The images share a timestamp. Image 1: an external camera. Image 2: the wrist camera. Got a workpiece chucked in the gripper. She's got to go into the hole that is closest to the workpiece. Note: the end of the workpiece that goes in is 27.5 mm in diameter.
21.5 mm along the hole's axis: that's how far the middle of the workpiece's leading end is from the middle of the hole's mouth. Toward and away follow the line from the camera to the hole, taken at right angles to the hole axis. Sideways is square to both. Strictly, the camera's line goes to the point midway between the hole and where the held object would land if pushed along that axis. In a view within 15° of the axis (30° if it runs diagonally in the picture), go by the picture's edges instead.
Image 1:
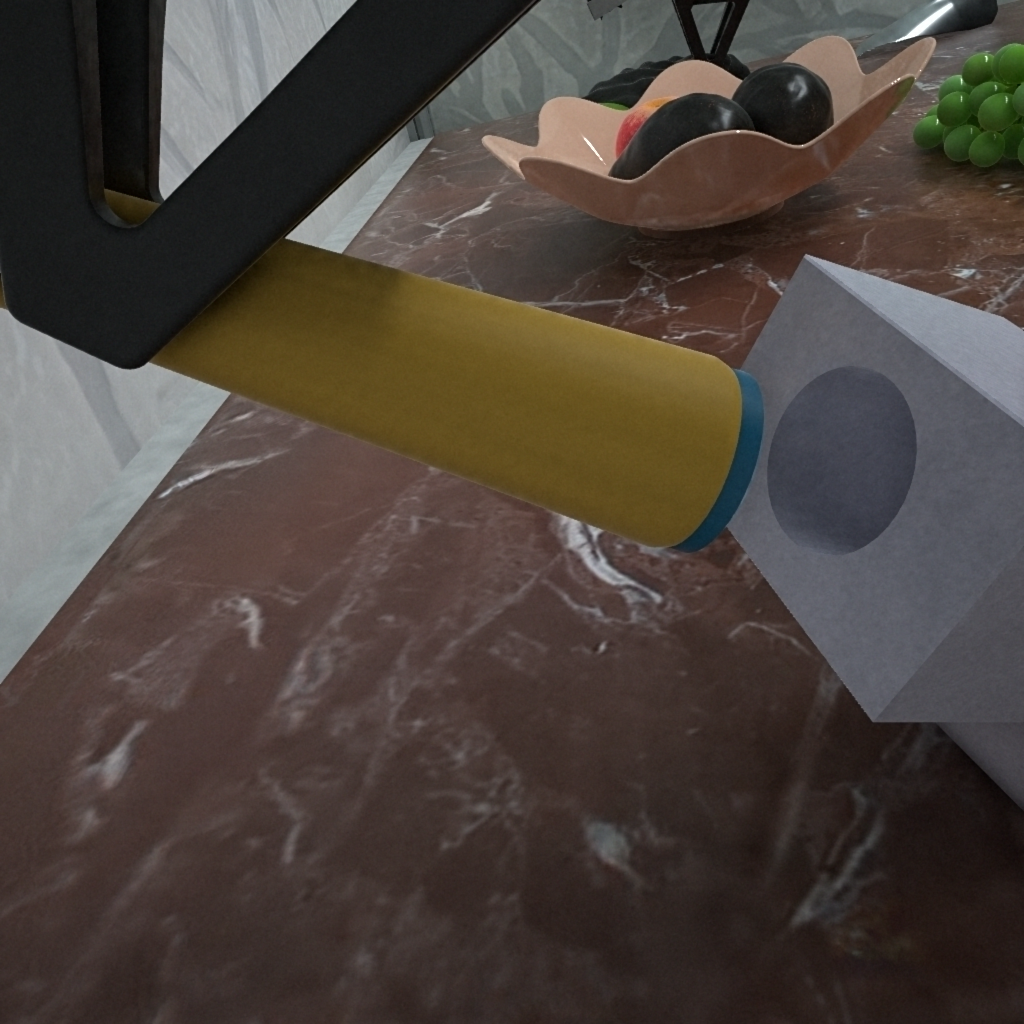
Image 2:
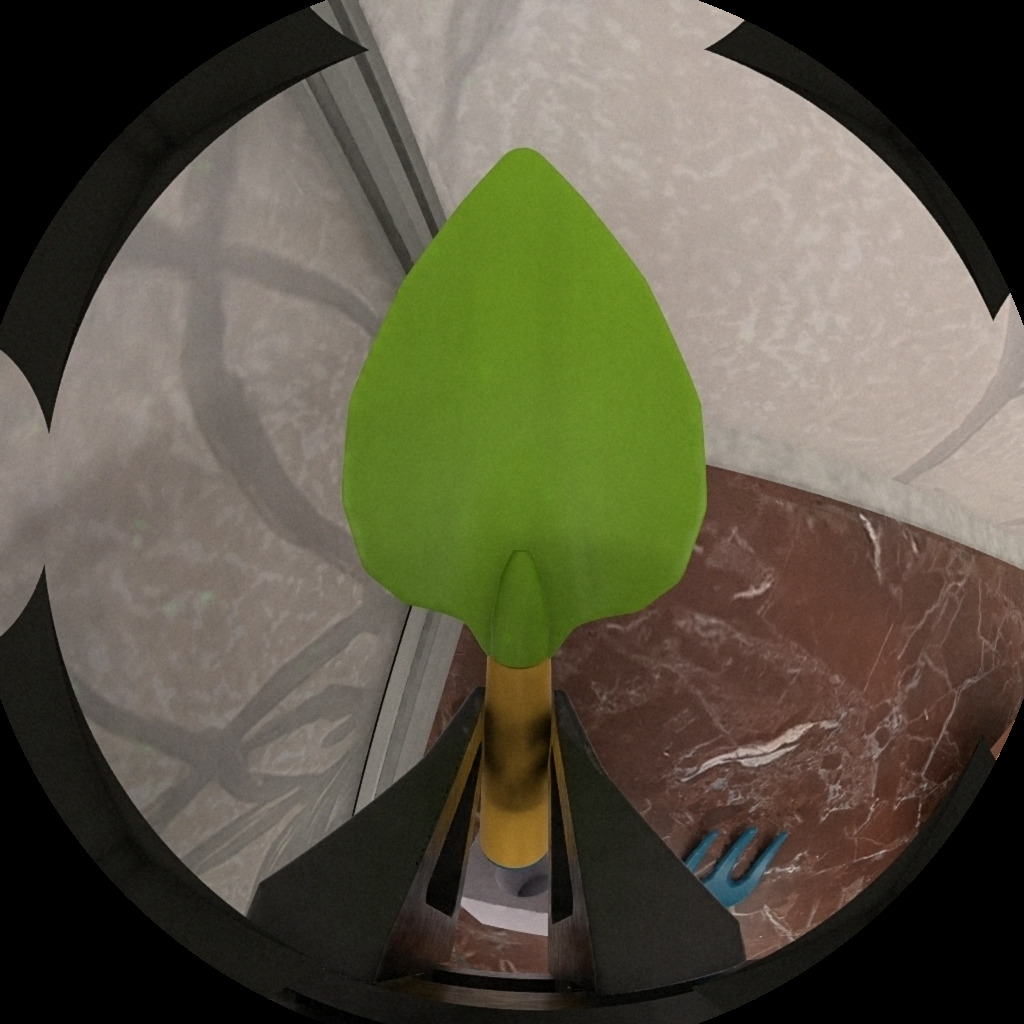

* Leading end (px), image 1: (715, 463)
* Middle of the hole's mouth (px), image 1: (834, 461)
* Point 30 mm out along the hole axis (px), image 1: (673, 431)
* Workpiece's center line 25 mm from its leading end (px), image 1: (551, 410)
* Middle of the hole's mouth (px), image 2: (527, 870)
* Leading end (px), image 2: (514, 844)
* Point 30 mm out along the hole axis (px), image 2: (509, 841)
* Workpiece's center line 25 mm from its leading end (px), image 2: (515, 818)
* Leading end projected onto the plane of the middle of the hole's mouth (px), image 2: (526, 864)
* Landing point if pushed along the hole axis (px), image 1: (827, 482)
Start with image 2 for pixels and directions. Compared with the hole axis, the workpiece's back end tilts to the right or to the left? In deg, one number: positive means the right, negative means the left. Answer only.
11
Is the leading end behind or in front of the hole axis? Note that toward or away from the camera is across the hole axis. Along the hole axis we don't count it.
Behind
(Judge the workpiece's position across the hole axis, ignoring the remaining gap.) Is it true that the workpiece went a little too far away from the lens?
Yes
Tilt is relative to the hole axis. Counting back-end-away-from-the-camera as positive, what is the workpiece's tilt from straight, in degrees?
-10 degrees
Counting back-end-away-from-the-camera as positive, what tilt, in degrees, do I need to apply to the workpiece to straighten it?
10 degrees
